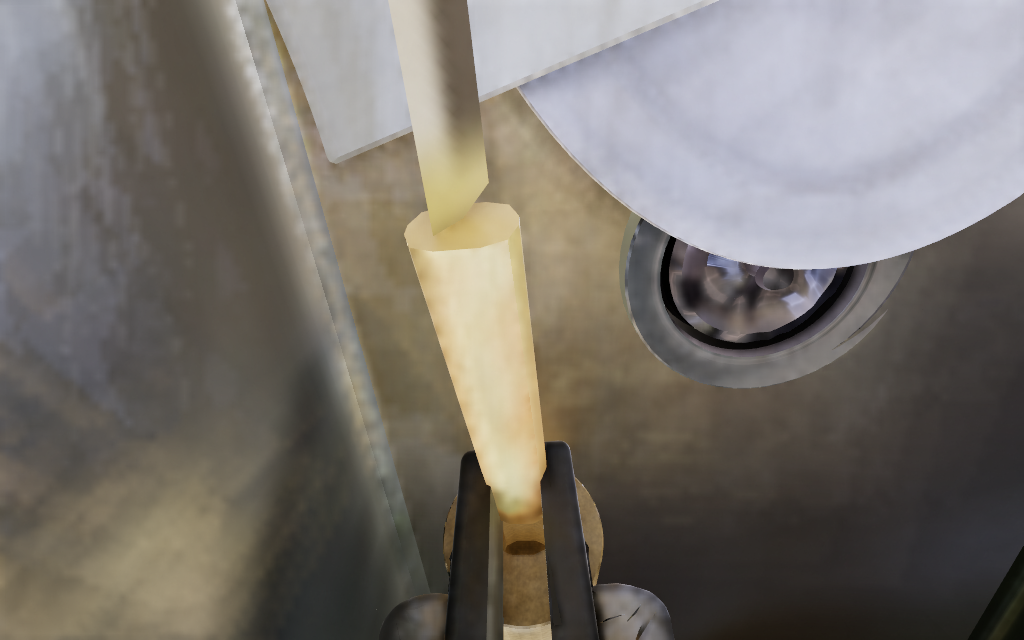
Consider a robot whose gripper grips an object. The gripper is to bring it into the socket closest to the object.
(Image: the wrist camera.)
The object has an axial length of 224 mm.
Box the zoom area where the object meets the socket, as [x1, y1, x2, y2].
[400, 310, 730, 640]
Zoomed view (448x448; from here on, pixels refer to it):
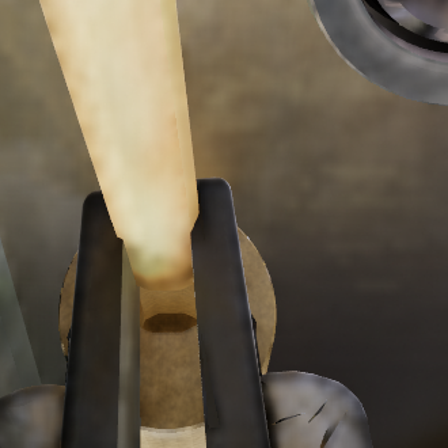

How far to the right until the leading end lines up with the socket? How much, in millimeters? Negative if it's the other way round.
-1.0

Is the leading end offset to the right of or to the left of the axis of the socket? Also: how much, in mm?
right, 1.0 mm

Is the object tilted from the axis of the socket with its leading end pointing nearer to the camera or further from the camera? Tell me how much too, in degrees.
nearer, 1.1°

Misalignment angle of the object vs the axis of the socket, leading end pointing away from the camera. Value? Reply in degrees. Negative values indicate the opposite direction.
-1.1

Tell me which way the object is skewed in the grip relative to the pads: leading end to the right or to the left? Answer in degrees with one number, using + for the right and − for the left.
-0.6

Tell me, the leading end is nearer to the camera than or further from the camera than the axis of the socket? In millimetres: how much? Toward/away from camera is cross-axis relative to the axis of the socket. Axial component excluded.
nearer, 3.4 mm
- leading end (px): (165, 259)
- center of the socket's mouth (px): (165, 299)
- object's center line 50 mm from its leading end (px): (131, 55)
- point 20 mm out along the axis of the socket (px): (159, 258)
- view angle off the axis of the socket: 19.6°
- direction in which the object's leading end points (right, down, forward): [0.09, 0.73, 0.68]
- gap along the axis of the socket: 27.1 mm
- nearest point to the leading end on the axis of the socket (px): (156, 240)
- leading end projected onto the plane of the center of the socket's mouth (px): (173, 316)
